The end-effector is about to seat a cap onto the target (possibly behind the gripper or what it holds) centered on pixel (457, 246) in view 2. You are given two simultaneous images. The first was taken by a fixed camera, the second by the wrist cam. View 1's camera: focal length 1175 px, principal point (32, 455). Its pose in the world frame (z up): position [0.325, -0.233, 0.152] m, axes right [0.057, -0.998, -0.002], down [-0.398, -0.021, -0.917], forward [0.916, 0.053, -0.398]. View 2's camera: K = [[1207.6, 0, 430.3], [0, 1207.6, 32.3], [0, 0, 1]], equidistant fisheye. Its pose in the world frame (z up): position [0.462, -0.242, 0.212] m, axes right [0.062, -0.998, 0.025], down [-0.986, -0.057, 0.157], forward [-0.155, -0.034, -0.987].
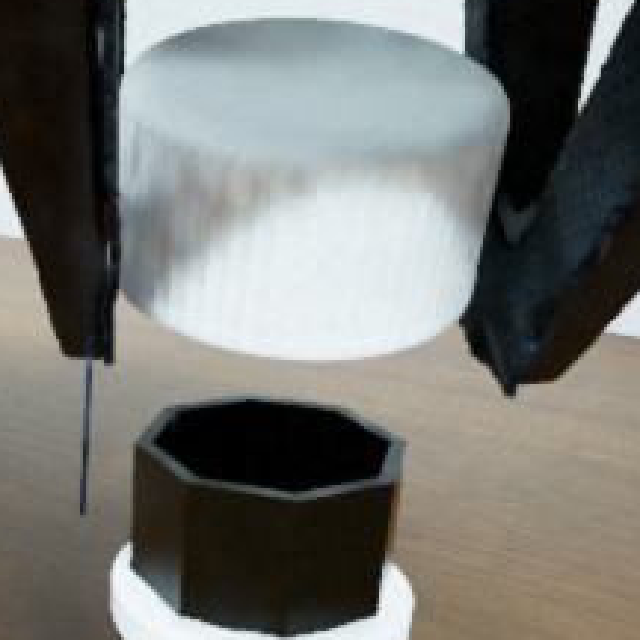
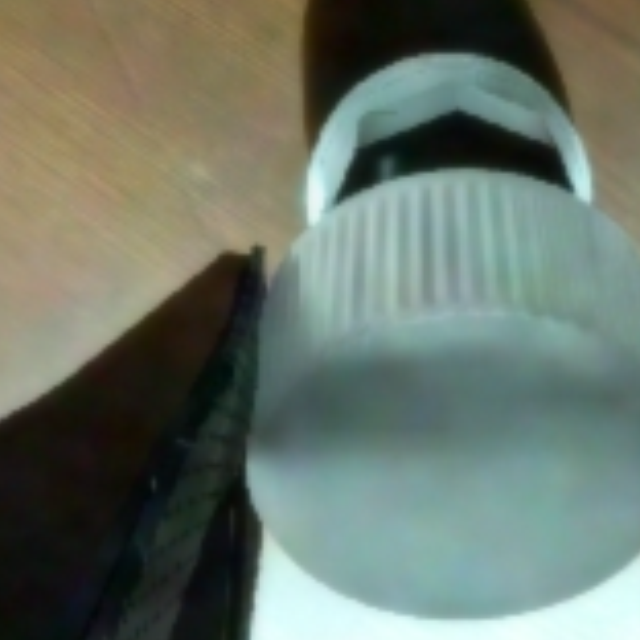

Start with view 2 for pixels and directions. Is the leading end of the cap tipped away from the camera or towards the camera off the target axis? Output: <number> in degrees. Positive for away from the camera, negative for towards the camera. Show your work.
If it were straight, the cap would be seen about 24° from end-on
It's seen about 38° from end-on
Its back end leans 38 - 24 = 14° away from the camera, so its leading end points towards the camera
Answer: -14

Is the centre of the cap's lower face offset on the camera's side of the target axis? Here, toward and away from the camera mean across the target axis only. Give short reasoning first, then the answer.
View 2: leading end at (461, 340), target at (457, 246)
View 1: leading end at (285, 264), target at (271, 441)
Let g be the gap along the axis, d the offset away from view 2's camera, and s the offset to the right in view 2
s ≈ -0.7 mm
In view 2 it looks 7.2 mm out along the axis: 0.33 g + 0.94 d + 0.01 s = 7.2
In view 1 it looks 15.2 mm out along the axis: 0.92 g - 0.36 d + 0.13 s = 15.2
Solving: g = 17.3 mm, d = 1.6 mm
Answer: no
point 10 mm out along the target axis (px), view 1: (280, 338)
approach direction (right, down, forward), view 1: [0.00, 0.92, 0.40]
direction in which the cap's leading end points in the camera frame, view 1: [0.00, 0.79, 0.62]
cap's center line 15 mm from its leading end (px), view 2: (470, 477)
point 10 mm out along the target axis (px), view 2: (462, 286)
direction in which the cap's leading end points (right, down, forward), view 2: [-0.02, -0.40, 0.92]
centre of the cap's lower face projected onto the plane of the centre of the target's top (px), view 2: (451, 264)
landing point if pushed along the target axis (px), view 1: (270, 449)
